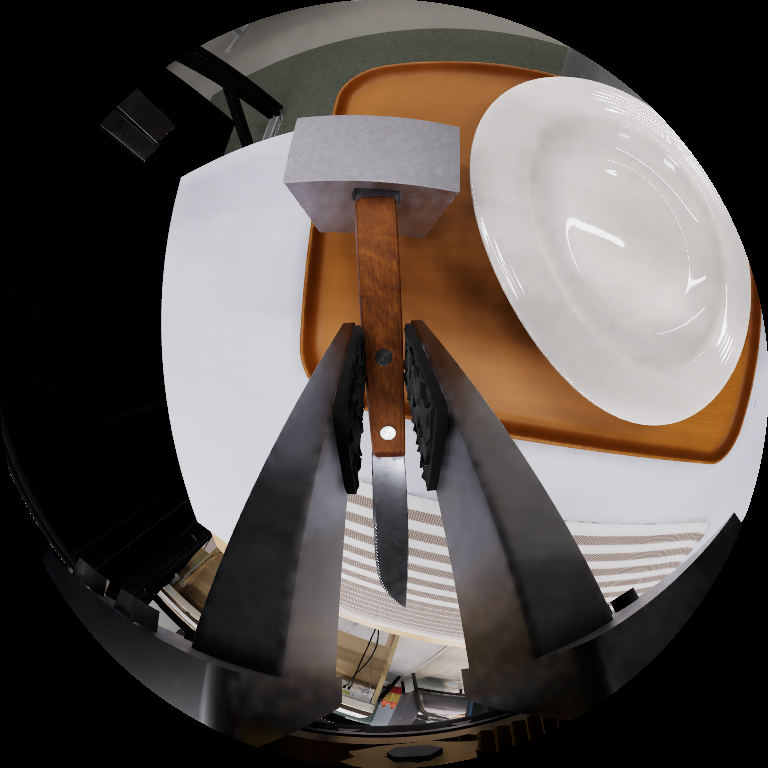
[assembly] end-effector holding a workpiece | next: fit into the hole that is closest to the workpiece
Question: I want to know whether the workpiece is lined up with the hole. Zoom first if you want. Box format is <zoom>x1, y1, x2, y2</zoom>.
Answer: <zoom>300, 180, 510, 390</zoom>
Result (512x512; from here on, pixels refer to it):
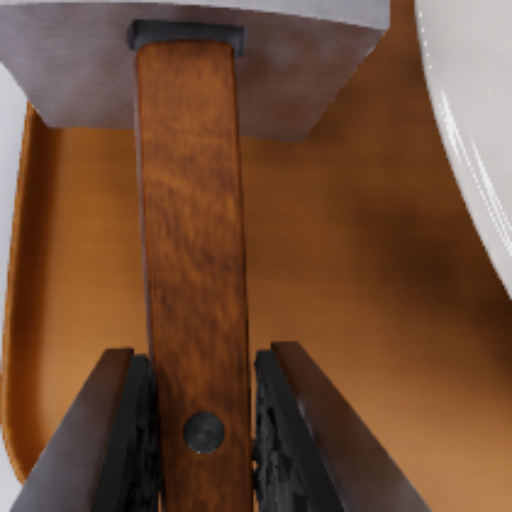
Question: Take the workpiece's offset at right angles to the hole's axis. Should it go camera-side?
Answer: Yes.
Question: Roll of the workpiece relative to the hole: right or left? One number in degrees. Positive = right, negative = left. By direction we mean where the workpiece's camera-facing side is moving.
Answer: -2
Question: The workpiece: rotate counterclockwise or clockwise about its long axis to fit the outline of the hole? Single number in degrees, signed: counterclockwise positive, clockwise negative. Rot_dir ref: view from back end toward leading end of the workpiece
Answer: -2
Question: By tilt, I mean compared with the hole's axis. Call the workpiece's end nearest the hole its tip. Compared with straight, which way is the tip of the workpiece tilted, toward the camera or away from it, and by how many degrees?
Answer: Away from the camera, 7°
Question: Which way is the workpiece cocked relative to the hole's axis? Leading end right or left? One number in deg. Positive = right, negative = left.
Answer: -7
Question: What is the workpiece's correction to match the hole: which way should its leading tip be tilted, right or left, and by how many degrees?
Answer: Right, 7 degrees
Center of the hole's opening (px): [185, 38]
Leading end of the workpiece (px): [181, 51]
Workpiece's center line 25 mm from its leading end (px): [189, 193]
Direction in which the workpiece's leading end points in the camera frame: [-0.05, -0.98, -0.17]
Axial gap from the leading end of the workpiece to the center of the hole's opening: 1.6 mm
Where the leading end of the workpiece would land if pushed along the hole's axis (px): [182, 42]
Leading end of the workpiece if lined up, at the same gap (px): [184, 47]
